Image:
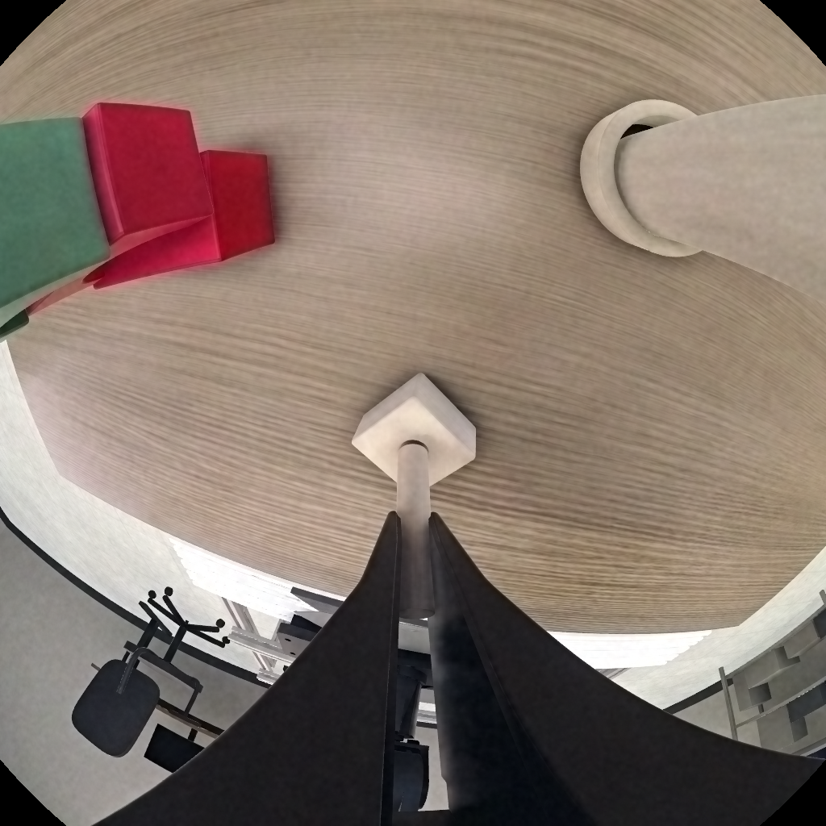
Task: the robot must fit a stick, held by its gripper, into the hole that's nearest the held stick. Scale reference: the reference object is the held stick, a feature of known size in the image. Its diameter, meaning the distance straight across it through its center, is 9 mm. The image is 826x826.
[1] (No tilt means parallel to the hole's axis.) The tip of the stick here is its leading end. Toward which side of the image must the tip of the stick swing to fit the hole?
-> Right
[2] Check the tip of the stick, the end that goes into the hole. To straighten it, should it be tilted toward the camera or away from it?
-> Away from it
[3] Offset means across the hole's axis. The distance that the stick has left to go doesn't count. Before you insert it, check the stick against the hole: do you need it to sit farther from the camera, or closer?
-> Farther
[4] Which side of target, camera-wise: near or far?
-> Near.
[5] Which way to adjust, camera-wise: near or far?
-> Far.
